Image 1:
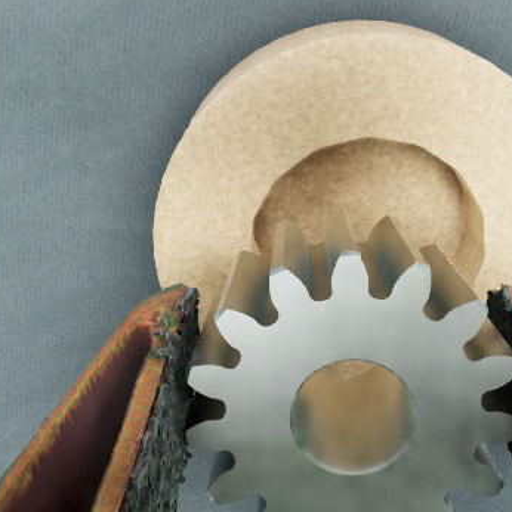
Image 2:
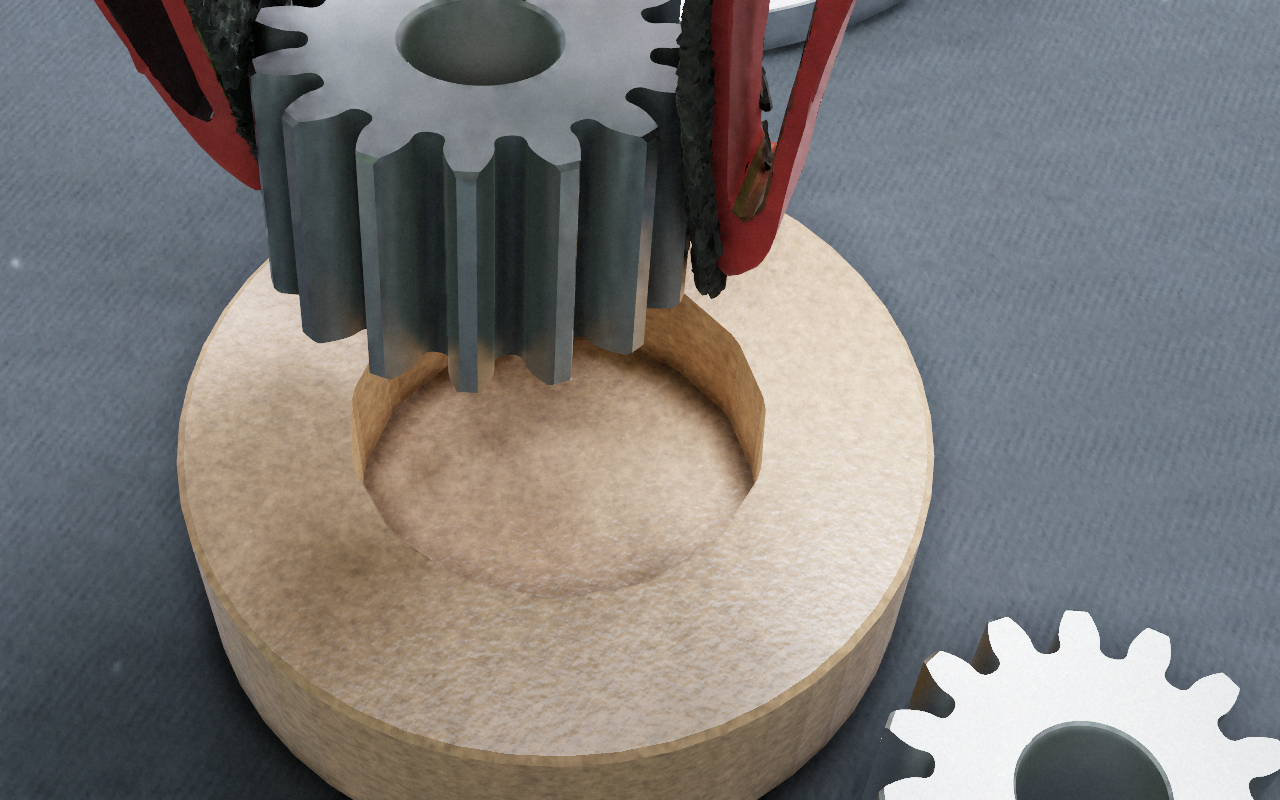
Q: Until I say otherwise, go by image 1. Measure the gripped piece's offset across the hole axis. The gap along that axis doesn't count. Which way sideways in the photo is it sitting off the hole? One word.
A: left
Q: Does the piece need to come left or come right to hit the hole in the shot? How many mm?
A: Right, 7.8 mm
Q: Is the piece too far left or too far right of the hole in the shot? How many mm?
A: Left, 7.8 mm
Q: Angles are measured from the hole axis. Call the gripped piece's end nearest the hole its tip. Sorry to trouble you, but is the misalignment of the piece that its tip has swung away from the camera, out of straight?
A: Yes
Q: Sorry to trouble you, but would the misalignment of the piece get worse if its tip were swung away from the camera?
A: Yes
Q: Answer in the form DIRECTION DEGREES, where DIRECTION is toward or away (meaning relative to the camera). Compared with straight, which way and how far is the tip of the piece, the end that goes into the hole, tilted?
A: away 10
